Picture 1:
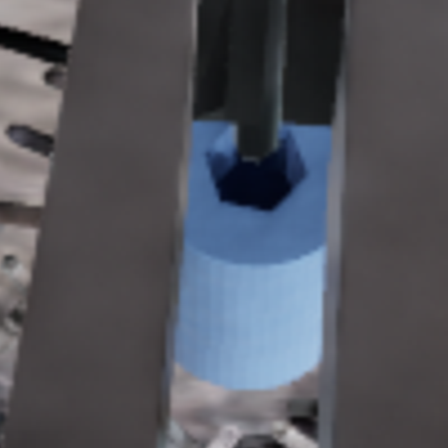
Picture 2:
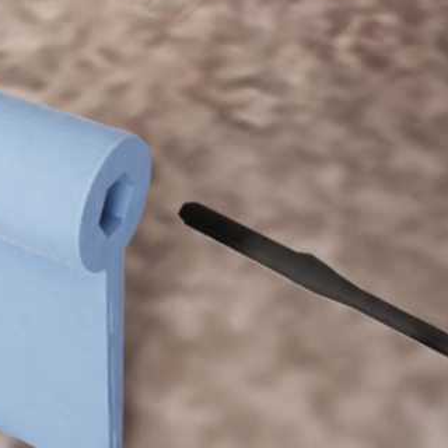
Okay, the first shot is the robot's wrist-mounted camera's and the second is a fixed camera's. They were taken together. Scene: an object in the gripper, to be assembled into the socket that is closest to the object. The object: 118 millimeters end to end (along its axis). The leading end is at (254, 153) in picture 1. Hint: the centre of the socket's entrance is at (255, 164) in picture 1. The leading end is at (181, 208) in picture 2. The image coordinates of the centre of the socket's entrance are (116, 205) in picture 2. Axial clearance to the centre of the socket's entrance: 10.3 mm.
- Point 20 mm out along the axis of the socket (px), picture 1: (262, 69)
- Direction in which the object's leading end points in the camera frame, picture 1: [0.00, 0.65, 0.76]
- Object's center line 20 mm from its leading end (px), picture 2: (318, 279)
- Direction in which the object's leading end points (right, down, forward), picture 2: [-0.84, -0.43, 0.33]
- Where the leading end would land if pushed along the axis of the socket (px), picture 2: (115, 185)
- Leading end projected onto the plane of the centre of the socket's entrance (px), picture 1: (250, 199)

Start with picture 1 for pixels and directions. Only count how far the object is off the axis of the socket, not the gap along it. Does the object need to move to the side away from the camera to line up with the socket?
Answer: Yes

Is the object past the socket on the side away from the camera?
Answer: No

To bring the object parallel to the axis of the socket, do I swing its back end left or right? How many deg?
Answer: 0 degrees

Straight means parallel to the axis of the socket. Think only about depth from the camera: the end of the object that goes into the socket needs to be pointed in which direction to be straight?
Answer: Away from the camera
